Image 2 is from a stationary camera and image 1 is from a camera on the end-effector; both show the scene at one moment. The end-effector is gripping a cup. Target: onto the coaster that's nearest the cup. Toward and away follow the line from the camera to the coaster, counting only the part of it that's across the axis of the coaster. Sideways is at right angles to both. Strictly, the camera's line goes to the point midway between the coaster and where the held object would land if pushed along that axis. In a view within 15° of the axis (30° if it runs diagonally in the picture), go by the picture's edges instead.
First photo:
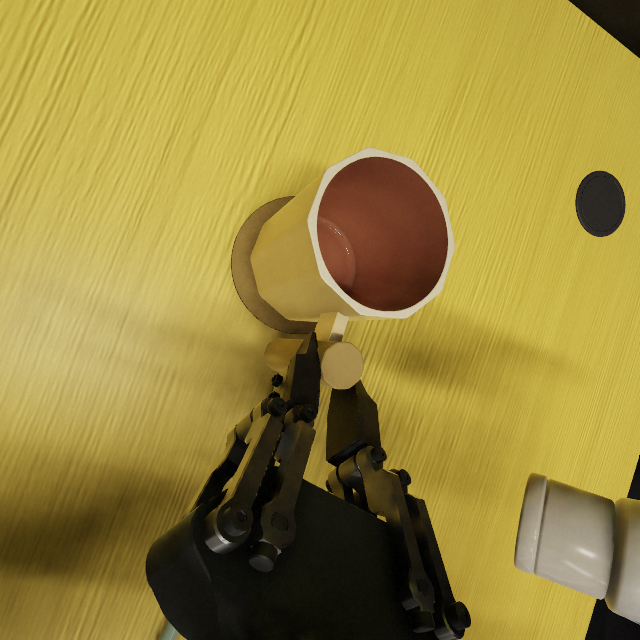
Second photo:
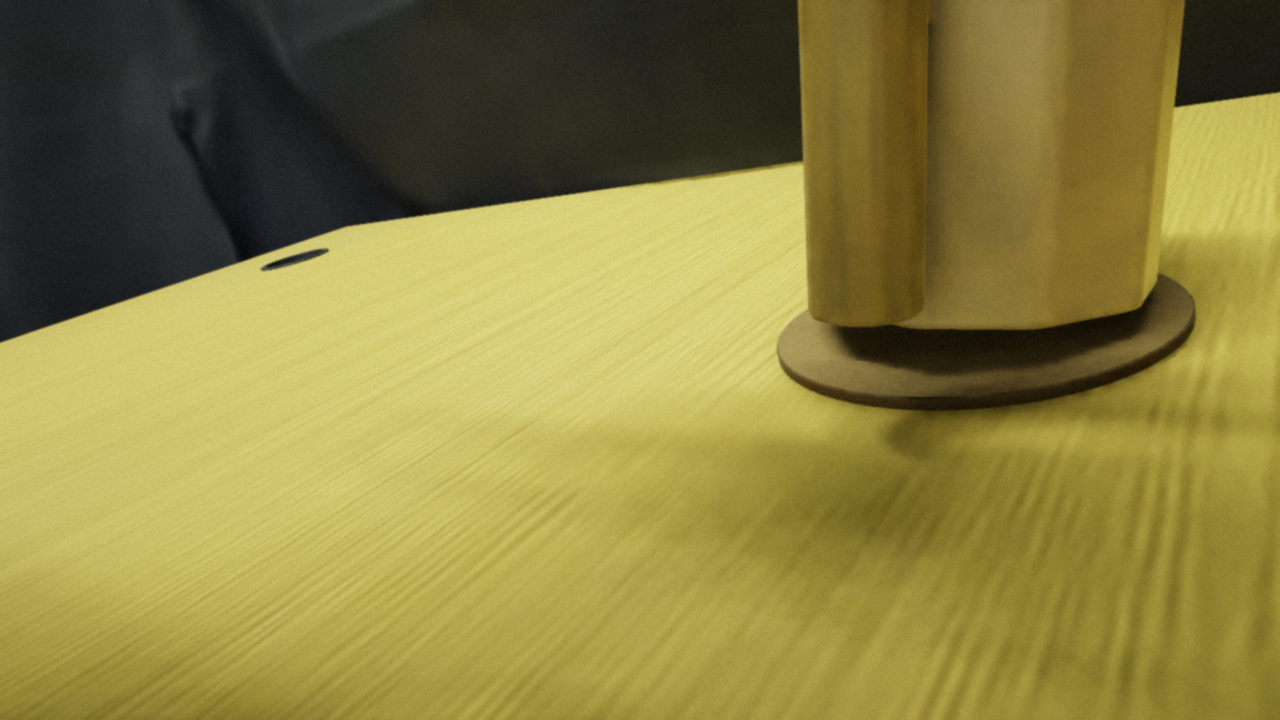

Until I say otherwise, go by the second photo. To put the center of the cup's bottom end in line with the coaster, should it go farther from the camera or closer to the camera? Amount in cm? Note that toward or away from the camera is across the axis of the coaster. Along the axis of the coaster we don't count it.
farther, 0.05 cm
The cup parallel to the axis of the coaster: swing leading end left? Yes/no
no
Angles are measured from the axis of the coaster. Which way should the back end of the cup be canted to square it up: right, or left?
It should be canted left.
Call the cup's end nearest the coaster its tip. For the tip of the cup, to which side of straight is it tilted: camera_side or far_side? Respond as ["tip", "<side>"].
["tip", "camera_side"]
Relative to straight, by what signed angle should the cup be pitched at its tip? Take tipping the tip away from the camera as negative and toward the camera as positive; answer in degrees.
-4°
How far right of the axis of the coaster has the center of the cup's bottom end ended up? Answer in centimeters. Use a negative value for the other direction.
+0.22
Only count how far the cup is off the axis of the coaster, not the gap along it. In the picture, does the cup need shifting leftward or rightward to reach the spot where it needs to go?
It needs shifting leftward.
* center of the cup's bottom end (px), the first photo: [307, 265]
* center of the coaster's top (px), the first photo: [301, 265]
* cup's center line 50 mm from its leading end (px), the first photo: [338, 253]
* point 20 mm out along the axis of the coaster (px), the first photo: [308, 263]
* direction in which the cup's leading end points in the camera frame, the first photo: [-0.40, 0.02, 0.91]
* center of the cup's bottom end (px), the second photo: [970, 285]
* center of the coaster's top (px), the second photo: [965, 315]
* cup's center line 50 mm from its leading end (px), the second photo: [976, 85]
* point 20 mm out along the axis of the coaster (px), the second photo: [957, 242]
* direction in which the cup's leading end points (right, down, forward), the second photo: [0.10, 0.94, 0.31]
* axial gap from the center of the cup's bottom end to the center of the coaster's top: 0.81 cm
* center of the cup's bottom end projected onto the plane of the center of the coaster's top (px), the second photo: [973, 314]
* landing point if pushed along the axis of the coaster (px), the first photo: [304, 266]
